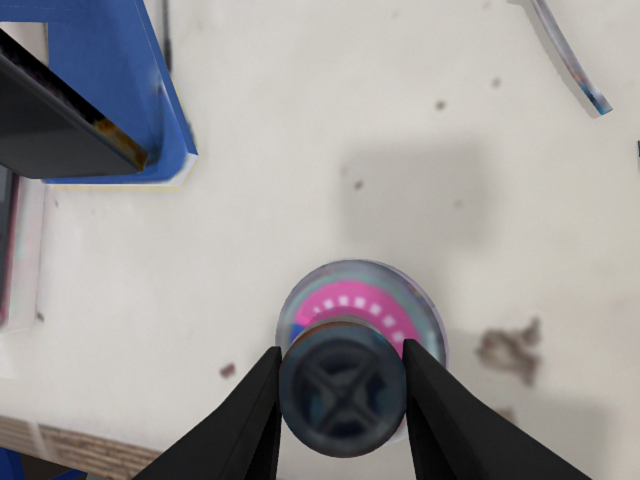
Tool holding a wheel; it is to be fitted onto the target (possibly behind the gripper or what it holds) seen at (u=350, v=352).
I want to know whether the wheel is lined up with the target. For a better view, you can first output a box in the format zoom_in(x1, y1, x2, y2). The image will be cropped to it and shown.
zoom_in(200, 150, 530, 480)
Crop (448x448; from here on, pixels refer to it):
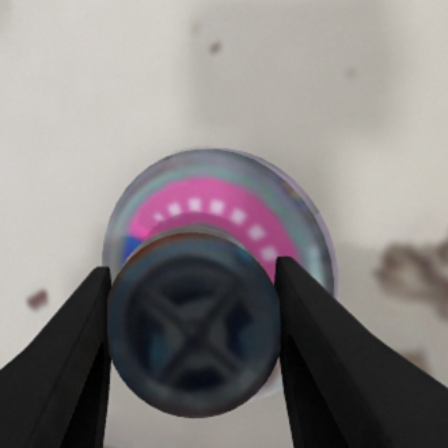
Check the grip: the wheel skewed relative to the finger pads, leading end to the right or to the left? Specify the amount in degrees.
0 degrees
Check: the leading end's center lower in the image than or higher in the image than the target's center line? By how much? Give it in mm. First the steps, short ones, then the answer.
Leading end at (192, 310), target at (204, 275)
Gap along the axis ≈ 8.1 mm
Pushed straight on, it lands at (206, 300)
Its miss has a component of 24.6 px toward the bottom of the picture
Scale that way ≈ 4.37 px/mm
Offset = 24.6 / 4.37 = 5.6 mm
Answer: lower, 5.6 mm
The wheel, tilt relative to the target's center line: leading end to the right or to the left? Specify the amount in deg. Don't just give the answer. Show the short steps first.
Leading end at (192, 310)
10 mm back along its center line: (193, 326)
If it were straight, that would be at (173, 326)
The difference has a component of 18.8 px to the right
At about 4.69 px/mm, that's 18.8 / 4.69 = 4.0 mm
Its rear end leans asin(4.0 / 10) = 24° that way, so its leading end points to the left
Answer: left, 24 degrees
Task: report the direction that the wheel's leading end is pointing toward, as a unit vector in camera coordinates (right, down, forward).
[0.04, 0.04, 1.00]
